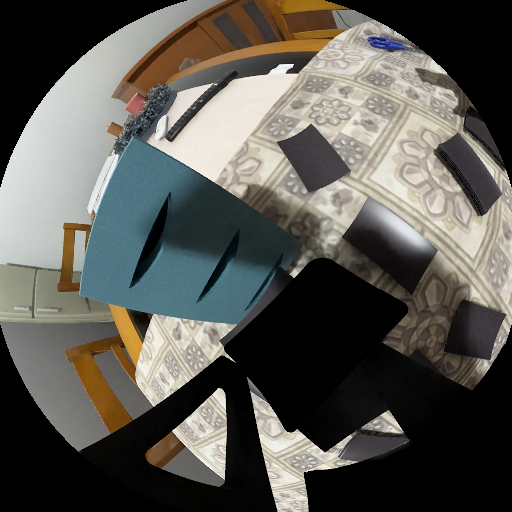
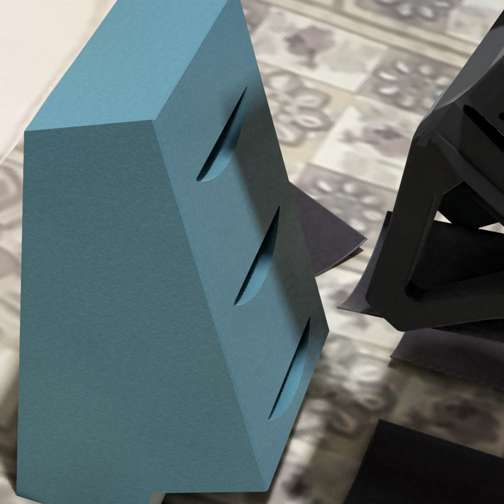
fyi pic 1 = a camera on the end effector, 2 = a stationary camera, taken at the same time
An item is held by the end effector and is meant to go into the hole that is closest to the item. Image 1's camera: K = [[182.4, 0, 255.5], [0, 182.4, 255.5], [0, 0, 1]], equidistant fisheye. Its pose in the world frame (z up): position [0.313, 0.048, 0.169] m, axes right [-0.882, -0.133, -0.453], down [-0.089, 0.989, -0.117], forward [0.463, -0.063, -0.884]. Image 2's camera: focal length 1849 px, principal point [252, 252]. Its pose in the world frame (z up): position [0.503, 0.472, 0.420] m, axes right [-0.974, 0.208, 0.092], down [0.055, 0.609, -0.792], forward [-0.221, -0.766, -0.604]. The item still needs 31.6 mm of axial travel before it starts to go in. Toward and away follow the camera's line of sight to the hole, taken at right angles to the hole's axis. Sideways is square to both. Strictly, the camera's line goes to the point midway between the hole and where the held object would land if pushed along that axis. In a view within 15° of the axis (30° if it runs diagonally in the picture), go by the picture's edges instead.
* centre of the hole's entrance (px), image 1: [221, 270]
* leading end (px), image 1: [249, 307]
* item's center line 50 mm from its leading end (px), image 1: [324, 385]
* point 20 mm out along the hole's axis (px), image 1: [237, 291]
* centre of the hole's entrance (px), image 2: [261, 265]
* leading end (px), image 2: [362, 266]
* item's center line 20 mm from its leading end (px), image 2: [428, 280]
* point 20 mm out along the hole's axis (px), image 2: [324, 262]
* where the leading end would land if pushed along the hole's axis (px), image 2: [261, 272]
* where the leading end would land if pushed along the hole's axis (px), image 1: [222, 272]
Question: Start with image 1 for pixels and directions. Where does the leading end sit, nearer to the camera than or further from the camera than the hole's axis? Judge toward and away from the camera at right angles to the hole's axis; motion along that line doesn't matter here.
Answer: further
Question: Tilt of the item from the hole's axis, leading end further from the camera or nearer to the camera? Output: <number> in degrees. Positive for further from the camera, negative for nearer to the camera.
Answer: -15
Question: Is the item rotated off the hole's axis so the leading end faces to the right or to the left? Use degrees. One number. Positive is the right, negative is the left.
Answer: -3
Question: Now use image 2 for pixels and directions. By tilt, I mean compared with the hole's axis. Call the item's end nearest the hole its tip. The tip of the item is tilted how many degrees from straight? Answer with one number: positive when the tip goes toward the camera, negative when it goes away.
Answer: +4°
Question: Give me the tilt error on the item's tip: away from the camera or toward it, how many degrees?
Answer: Toward the camera, 4°
